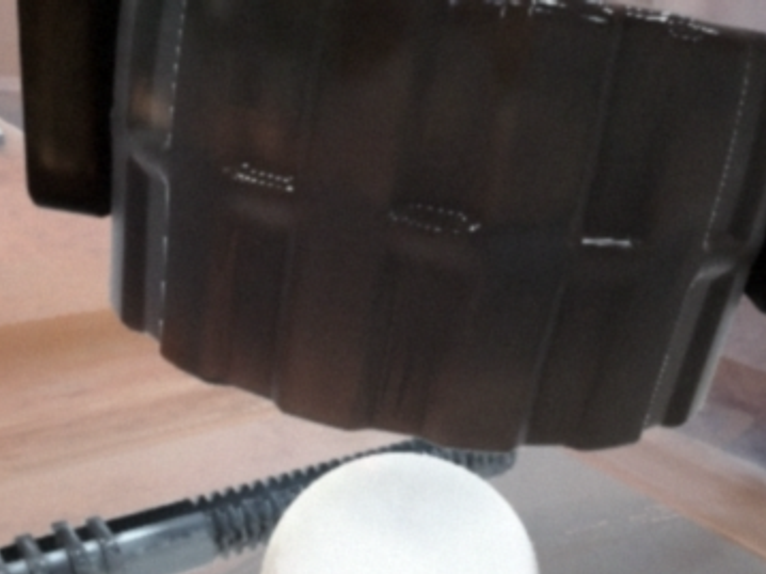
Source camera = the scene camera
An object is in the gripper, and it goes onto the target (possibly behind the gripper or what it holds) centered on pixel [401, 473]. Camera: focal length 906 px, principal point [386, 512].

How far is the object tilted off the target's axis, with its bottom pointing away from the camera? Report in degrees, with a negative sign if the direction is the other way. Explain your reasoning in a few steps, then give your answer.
If it were straight, the object would be seen about 69° from end-on
It's seen about 72° from end-on
Its back end leans 72 - 69 = 3° farther from the camera, so its bottom points closer to the camera
So: -3
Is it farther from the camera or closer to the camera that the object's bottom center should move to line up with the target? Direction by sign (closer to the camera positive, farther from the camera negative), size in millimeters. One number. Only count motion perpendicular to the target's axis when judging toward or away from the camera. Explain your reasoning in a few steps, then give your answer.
Bottom at [411, 321], target at [401, 473]
Gap along the axis ≈ 20.8 mm
Pushed straight on, it lands at [407, 490]
Its miss has a component of 16.7 px closer to the camera
Scale that way ≈ 4.33 px/mm
Offset = 16.7 / 4.33 = 3.9 mm
So: -3.9
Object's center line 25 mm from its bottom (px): [460, 60]
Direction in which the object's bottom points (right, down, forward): [-0.16, 0.85, 0.50]
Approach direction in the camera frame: [-0.01, 0.84, 0.54]
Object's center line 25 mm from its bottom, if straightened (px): [418, 57]
